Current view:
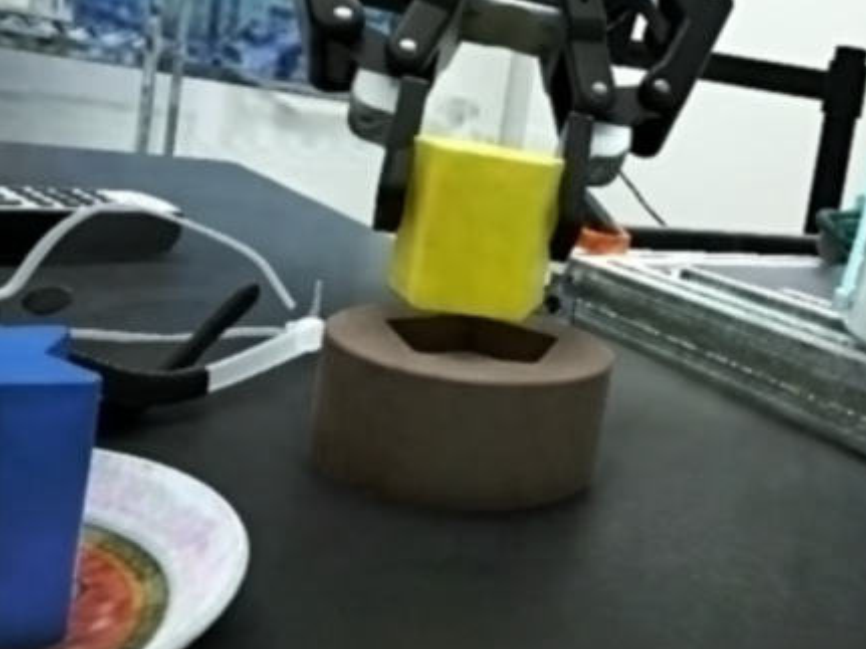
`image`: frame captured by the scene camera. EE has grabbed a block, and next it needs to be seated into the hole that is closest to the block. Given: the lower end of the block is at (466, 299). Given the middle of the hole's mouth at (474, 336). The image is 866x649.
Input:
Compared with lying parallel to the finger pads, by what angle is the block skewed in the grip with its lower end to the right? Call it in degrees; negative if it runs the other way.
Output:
2
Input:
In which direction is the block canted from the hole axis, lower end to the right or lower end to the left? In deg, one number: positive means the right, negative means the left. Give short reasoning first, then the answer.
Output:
Lower end at (466, 299)
30 mm back along its center line: (485, 185)
If it were straight, that would be at (483, 185)
The difference has a component of 1.9 px to the right
At about 3.98 px/mm, that's 1.9 / 3.98 = 0.5 mm
Its top leans asin(0.5 / 30) = 1° that way, so its lower end points to the left
Answer: -1
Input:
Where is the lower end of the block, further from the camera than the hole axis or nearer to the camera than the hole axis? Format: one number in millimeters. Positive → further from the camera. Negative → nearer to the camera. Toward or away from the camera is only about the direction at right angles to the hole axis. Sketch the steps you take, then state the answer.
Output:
Lower end at (466, 299), hole at (474, 336)
Gap along the axis ≈ 9.1 mm
Pushed straight in, it lands at (461, 332)
Its miss has a component of 1.9 px further from the camera
Scale that way ≈ 1.01 px/mm
Offset = 1.9 / 1.01 = 1.9 mm
Answer: 1.9
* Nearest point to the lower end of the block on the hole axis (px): (479, 302)
